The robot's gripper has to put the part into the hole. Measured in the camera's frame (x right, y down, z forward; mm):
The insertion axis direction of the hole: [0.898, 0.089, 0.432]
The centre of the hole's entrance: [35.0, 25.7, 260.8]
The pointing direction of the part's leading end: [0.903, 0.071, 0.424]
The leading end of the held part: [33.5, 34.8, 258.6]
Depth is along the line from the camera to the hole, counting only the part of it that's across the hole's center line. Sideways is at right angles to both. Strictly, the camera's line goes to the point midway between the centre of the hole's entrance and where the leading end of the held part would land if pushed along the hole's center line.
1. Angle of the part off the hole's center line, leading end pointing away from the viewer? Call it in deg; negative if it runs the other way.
-1
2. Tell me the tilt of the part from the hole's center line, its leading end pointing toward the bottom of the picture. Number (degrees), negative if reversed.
-1
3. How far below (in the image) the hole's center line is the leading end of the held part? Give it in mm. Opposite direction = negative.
+9
